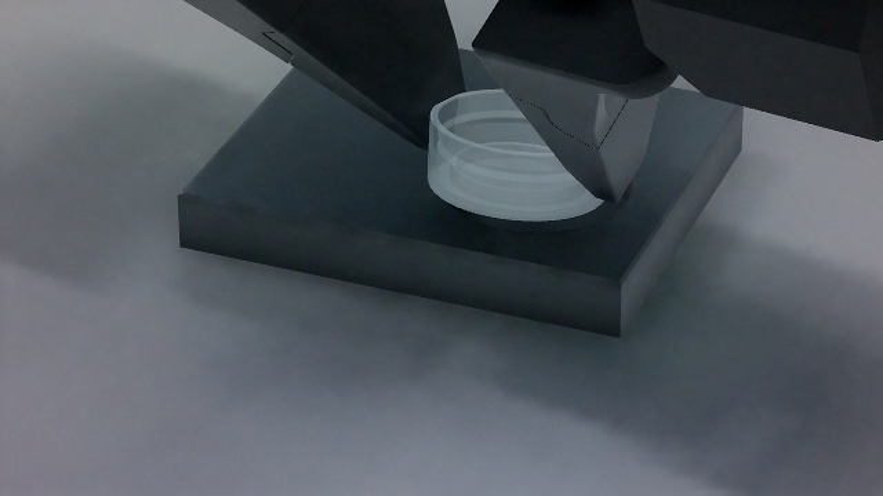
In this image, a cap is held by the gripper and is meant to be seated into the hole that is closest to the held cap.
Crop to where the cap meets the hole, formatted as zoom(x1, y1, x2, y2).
zoom(370, 0, 750, 380)
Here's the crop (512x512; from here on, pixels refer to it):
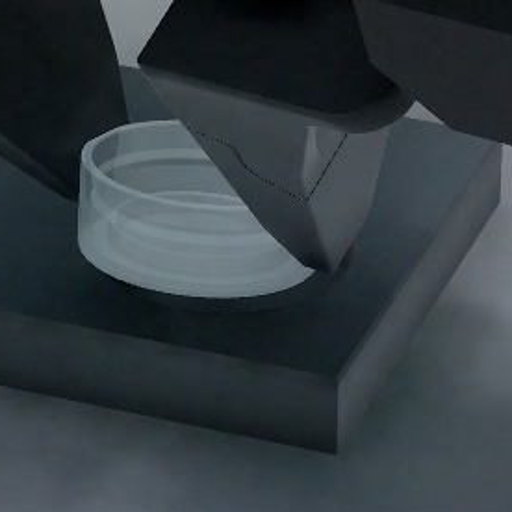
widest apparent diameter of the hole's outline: 262 px
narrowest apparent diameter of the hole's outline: 132 px

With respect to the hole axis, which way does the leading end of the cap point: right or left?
left

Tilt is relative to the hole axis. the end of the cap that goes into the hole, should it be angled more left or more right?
right

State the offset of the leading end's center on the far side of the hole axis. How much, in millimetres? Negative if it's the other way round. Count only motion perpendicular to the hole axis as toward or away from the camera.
-9

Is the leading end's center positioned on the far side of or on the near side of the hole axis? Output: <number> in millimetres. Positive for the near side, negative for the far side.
9
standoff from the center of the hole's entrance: 4 mm
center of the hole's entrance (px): (223, 244)
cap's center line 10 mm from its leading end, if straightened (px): (198, 182)
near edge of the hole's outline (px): (223, 312)
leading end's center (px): (197, 254)

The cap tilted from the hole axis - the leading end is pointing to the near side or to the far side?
near side

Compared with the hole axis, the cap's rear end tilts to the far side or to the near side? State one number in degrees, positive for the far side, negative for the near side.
9

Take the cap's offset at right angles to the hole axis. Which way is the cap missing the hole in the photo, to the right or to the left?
It's missing it to the left.
